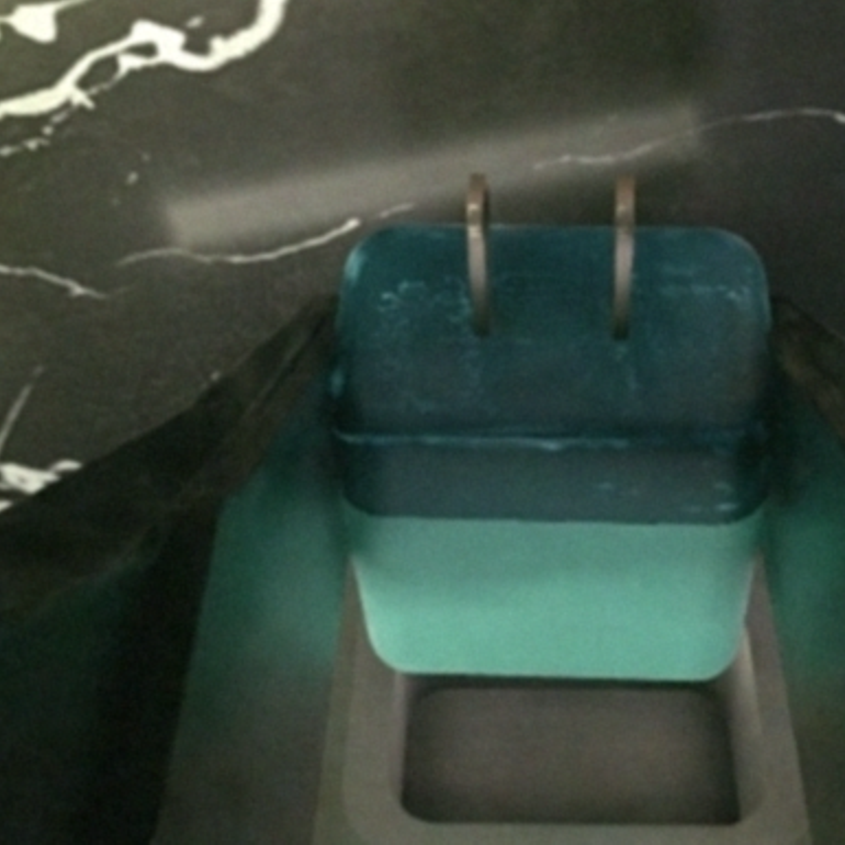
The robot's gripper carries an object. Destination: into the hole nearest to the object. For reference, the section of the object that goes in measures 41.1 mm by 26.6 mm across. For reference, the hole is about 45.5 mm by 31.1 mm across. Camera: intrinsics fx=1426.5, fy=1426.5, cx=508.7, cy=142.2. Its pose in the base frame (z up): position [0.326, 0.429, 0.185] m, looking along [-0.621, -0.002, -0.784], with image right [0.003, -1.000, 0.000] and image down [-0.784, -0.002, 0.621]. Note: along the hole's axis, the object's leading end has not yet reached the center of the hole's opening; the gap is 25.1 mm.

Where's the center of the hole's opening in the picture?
(575, 700)
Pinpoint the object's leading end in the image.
(554, 582)
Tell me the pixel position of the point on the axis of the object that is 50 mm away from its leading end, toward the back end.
(551, 279)
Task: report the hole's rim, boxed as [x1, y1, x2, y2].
[384, 591, 775, 825]
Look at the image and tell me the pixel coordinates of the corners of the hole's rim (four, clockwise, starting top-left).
(401, 591), (742, 593), (775, 825), (384, 823)
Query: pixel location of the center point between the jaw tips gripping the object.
(550, 284)
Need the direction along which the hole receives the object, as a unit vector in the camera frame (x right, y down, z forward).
[0.00, 0.78, 0.62]
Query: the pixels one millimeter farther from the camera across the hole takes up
7.4
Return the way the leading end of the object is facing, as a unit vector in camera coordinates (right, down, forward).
[0.03, 0.75, 0.66]
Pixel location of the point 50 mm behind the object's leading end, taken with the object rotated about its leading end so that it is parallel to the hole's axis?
(567, 261)
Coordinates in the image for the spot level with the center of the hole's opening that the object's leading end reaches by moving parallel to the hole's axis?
(550, 701)
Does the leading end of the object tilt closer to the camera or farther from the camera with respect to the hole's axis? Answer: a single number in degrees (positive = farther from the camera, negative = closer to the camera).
3
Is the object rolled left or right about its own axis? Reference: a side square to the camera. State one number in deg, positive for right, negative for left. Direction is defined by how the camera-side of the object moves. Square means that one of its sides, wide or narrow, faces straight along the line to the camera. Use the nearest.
-2
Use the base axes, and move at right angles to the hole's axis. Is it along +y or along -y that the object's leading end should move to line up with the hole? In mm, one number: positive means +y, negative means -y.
-3
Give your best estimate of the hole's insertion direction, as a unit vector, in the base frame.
[-1.00, 0.00, 0.00]
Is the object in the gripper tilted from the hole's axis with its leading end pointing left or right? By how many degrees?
right, 2 degrees
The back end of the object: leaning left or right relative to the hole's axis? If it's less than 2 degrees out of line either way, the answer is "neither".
neither
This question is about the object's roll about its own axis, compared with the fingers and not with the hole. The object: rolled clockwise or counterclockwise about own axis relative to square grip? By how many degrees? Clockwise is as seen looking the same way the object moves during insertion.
clockwise, 2 degrees
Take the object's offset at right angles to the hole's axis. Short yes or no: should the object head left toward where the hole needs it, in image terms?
No
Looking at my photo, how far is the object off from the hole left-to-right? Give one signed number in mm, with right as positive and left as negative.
-3 mm
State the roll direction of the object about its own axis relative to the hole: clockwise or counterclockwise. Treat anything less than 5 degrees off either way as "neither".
neither
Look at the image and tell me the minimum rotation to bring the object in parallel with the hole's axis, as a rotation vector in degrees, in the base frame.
[0, 3, -2]
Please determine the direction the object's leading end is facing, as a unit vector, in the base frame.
[-1.00, -0.03, -0.05]
